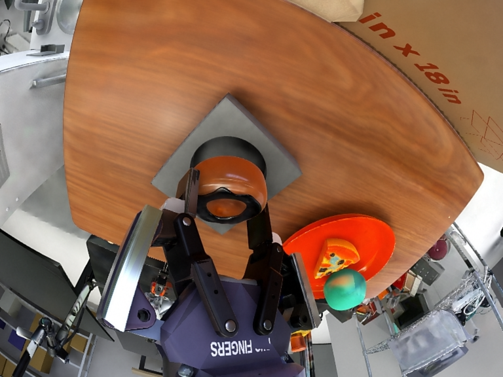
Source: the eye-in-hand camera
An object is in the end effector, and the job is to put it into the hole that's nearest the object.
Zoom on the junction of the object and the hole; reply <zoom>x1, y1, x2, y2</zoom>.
<zoom>140, 80, 300, 240</zoom>
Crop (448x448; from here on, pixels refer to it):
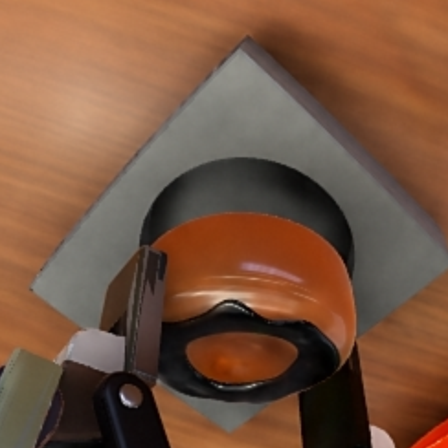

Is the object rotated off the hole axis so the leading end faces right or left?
Left

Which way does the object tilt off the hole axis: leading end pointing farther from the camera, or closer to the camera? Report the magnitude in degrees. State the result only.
Closer, 19°

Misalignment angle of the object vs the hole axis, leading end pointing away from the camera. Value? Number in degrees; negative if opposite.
-19

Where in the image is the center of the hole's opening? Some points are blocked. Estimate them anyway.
(245, 260)

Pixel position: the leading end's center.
(242, 283)

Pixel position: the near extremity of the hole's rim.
(262, 158)

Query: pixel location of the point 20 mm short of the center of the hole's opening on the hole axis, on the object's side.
(239, 296)

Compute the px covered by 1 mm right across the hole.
3.3

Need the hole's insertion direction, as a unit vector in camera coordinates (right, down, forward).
[-0.01, -0.55, 0.84]

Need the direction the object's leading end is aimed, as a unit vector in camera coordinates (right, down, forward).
[-0.05, -0.80, 0.60]

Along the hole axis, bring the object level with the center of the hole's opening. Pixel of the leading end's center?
(246, 260)

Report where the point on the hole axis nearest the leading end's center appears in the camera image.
(241, 283)

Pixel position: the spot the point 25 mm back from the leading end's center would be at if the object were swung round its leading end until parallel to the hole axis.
(234, 335)
